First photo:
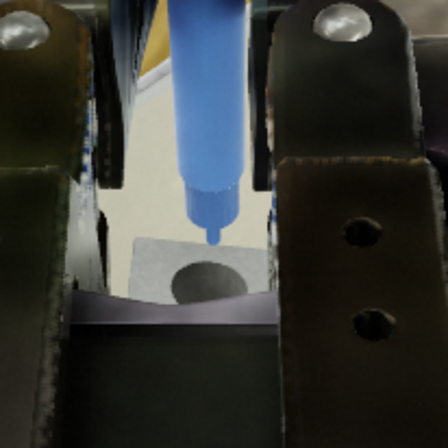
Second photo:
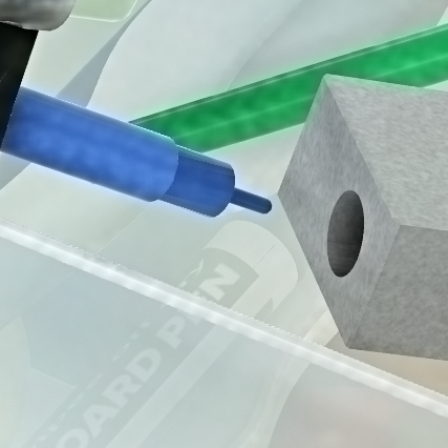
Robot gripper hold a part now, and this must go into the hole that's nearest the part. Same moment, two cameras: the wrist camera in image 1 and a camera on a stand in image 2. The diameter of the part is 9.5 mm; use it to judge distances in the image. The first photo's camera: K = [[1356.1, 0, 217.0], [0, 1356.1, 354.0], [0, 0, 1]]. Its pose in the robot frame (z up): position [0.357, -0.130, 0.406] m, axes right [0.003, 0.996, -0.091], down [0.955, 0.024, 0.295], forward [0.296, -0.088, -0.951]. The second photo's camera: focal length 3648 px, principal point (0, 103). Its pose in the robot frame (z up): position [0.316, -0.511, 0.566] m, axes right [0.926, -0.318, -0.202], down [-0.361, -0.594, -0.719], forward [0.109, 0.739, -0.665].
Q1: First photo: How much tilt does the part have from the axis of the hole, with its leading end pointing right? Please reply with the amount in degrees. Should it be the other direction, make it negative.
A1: 4.9
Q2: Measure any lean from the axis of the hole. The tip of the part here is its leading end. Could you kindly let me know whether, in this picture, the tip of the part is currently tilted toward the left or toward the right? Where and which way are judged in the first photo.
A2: The tip is tilted toward the right.
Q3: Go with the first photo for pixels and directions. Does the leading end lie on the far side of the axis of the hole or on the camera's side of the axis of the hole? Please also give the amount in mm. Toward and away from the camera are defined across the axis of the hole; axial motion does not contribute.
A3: Camera's side, 2.9 mm
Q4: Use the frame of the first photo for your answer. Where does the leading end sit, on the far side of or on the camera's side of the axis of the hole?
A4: Camera's side
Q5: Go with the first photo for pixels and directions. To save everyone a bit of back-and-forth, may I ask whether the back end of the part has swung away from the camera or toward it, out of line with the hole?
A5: Toward
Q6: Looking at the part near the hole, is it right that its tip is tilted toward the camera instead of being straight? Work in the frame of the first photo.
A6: No
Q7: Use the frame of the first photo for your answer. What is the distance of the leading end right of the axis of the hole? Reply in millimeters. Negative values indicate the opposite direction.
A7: -0.3
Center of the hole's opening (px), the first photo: (209, 288)
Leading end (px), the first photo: (213, 242)
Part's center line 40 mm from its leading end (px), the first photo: (208, 71)
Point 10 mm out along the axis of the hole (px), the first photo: (215, 243)
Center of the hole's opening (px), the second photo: (345, 233)
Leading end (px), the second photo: (270, 208)
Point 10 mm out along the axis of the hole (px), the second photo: (281, 225)
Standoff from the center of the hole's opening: 12.9 mm
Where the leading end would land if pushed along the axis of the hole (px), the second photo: (352, 219)
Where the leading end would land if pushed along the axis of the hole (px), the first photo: (205, 300)
